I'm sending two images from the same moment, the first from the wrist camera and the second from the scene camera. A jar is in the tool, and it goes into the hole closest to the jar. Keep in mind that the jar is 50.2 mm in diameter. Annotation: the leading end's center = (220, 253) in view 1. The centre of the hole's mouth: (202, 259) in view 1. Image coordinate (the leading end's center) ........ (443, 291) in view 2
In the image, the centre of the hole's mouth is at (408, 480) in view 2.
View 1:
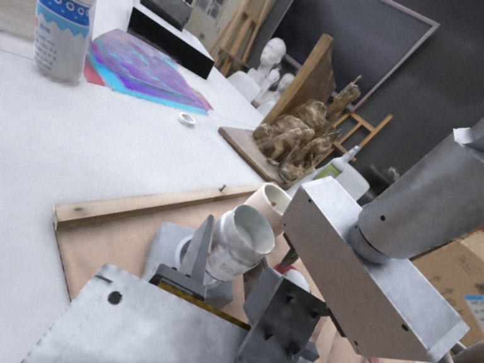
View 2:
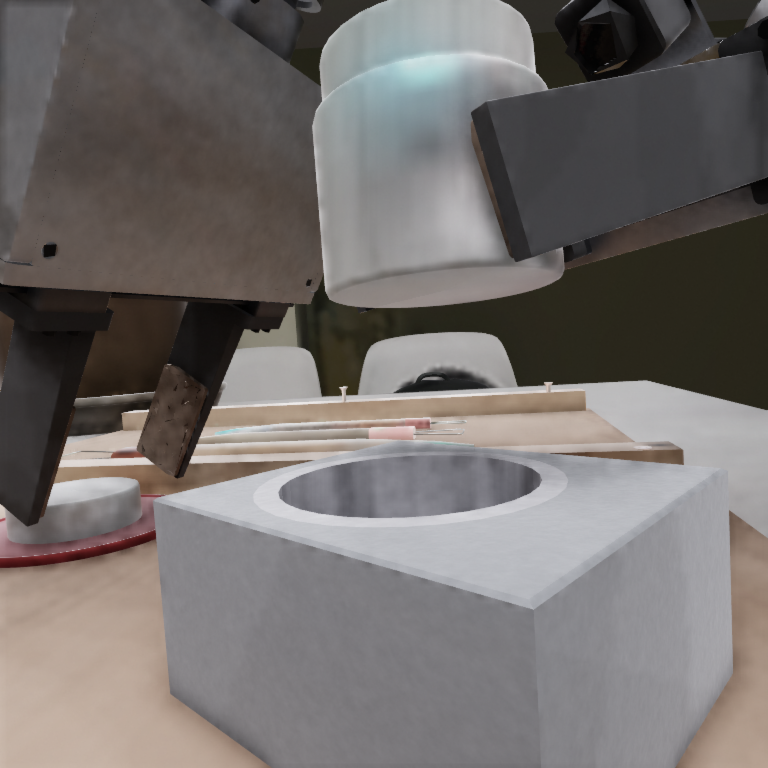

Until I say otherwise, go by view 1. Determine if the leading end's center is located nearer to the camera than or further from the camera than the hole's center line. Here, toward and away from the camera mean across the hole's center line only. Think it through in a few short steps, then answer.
View 1: leading end at (220, 253), hole at (202, 259)
View 2: leading end at (443, 291), hole at (408, 480)
Let g be the gap along the axis, d the offset away from view 1's camera, and s the offset downward in view 1
s ≈ 8.3 mm
In view 1 it looks 14.6 mm out along the axis: 0.61 g + 0.8 d - 0.02 s = 14.6
In view 2 it looks 39.7 mm out along the axis: 0.97 g - 0.02 d + 0.22 s = 39.7
Solving: g = 38.8 mm, d = -11.1 mm
Answer: nearer

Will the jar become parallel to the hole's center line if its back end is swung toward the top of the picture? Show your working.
Leading end at (220, 253)
50 mm back along its center line: (254, 227)
If it were straight, that would be at (251, 224)
The difference has a component of 4.7 px toward the bottom of the picture
At about 1.24 px/mm, that's 4.7 / 1.24 = 3.8 mm
Its back end leans asin(3.8 / 50) = 4° that way, so its leading end points toward the top of the picture
Answer: yes

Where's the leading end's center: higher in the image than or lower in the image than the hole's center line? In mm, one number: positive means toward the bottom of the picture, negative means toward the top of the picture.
8.3

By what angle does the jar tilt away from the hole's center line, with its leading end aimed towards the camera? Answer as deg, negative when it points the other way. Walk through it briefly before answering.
If it were straight, the jar would be seen about 42° from end-on
It's seen about 43° from end-on
Its back end leans 43 - 42 = 1° further from the camera, so its leading end points nearer to the camera
Answer: 1
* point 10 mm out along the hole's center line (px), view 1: (207, 255)
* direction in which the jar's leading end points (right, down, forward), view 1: [-0.62, 0.61, 0.49]
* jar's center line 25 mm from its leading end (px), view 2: (433, 175)
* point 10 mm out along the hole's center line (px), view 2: (405, 431)
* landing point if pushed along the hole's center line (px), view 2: (453, 468)
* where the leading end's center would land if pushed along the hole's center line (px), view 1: (201, 271)

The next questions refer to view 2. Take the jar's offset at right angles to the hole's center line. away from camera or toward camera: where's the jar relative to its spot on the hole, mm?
away from camera, 9.8 mm

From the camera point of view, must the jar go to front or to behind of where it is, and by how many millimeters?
To front, 9.8 mm
